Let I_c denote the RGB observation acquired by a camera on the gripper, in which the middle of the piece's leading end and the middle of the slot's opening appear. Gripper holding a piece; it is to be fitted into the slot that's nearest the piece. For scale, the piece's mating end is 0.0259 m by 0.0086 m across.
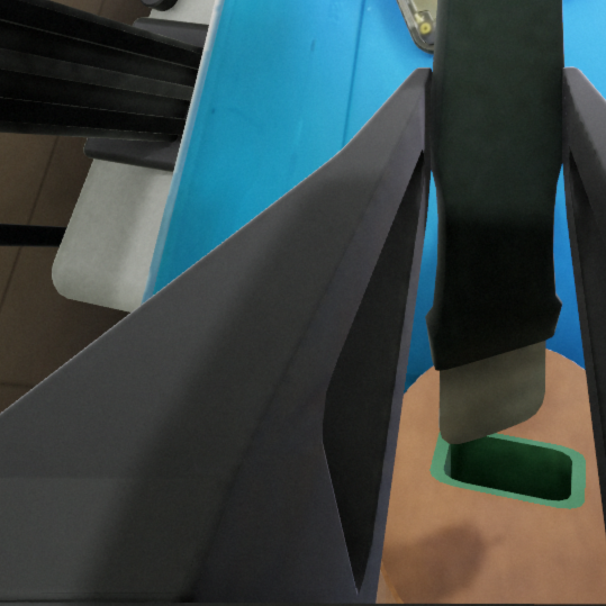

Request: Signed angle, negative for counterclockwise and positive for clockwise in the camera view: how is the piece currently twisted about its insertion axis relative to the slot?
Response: -31°
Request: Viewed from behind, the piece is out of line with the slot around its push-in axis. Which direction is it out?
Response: Counterclockwise
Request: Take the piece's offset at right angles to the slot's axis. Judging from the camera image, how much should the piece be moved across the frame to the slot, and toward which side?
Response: 3.1 mm toward the right
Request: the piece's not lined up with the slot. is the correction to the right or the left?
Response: to the right
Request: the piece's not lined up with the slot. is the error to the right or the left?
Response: to the left
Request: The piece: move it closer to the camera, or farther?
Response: Farther
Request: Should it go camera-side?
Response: No.
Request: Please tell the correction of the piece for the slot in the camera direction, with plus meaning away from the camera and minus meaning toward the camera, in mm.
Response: +10.6 mm
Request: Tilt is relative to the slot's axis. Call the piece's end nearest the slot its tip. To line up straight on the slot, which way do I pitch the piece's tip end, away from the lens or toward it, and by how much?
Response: Away from the lens, 8°
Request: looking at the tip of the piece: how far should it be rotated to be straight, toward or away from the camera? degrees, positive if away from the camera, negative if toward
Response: +8°
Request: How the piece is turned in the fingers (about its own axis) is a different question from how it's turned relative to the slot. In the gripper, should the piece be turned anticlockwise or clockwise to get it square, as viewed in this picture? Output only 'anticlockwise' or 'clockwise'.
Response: clockwise
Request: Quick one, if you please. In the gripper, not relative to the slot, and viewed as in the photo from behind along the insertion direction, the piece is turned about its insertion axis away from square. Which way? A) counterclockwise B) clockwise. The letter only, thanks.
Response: A
